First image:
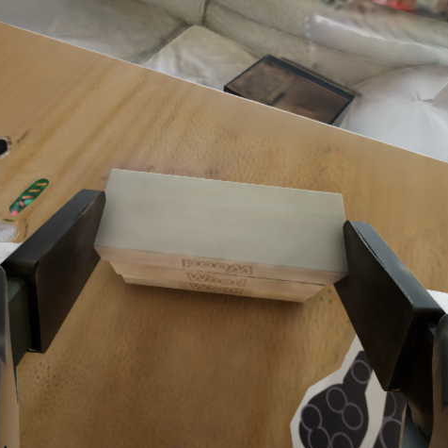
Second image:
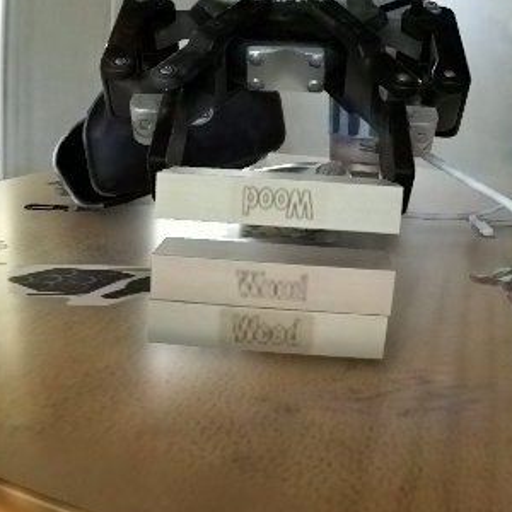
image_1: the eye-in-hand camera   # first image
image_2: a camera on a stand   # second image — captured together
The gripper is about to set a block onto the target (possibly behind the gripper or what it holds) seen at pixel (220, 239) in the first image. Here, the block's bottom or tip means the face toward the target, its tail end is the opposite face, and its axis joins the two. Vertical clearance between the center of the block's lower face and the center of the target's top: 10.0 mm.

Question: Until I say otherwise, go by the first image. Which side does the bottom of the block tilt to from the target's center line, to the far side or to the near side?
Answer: far side

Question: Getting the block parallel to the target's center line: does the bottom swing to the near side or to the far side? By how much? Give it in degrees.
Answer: 4° to the near side

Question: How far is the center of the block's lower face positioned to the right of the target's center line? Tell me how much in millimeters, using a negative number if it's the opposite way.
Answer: 0

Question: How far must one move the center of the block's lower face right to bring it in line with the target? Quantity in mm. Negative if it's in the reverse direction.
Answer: 0

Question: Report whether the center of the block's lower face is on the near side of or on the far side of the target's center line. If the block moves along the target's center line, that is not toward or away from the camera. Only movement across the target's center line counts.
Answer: near side

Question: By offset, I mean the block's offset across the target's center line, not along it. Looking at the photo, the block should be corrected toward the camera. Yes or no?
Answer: No
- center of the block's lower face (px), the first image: [220, 234]
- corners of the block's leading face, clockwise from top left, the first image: [119, 188], [327, 211], [334, 285], [99, 260]
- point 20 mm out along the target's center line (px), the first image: [224, 214]
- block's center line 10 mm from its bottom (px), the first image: [222, 223]
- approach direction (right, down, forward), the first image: [-0.07, 0.60, 0.80]
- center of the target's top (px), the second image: [274, 252]
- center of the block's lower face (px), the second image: [277, 220]
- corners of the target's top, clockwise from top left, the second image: [165, 235], [387, 250], [397, 271], [149, 254]
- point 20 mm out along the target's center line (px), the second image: [278, 190]
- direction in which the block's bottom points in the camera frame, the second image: [-0.05, 0.98, 0.17]
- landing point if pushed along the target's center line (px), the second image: [276, 250]
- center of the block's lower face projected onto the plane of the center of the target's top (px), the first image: [218, 245]
